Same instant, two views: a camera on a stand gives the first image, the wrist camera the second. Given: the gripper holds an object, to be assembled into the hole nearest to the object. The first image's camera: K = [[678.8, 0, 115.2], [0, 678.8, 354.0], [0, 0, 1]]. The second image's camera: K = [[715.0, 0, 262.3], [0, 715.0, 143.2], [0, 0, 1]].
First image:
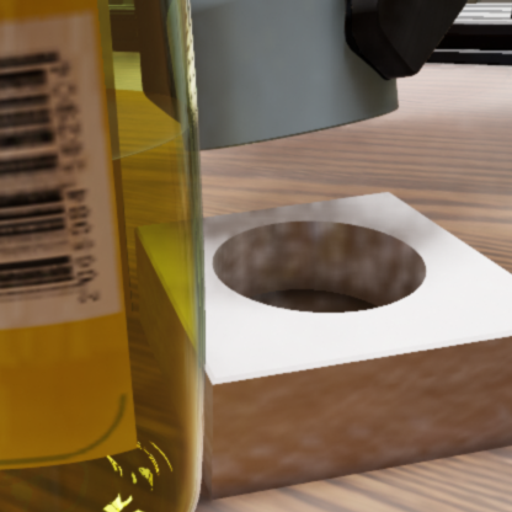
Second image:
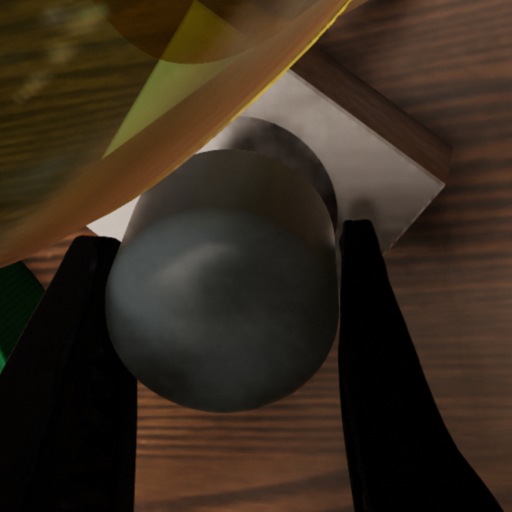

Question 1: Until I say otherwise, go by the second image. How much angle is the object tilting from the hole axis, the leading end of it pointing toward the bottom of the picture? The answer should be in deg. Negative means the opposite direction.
-4

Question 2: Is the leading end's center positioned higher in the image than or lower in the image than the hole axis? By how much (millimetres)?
Higher, 3.6 mm

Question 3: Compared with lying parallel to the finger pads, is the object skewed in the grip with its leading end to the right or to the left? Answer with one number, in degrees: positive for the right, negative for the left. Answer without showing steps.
-1

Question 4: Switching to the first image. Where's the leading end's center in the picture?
[287, 129]

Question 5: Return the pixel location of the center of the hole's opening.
[315, 261]

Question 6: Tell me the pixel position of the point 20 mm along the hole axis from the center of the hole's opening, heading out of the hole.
[326, 151]

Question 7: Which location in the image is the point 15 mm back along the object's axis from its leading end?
[275, 31]

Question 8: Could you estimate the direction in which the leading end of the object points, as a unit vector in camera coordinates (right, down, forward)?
[0.20, 0.92, 0.32]

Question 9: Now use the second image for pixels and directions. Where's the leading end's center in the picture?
[231, 243]

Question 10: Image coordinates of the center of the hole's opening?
[246, 205]

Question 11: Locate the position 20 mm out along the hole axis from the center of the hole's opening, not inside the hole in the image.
[209, 248]

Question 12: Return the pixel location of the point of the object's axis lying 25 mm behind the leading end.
[217, 337]

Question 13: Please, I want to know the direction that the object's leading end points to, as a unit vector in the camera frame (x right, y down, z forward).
[0.04, -0.38, 0.93]

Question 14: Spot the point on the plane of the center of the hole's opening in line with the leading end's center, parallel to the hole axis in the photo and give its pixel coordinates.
[272, 192]

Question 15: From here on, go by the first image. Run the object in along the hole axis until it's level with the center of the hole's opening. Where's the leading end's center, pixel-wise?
[278, 259]
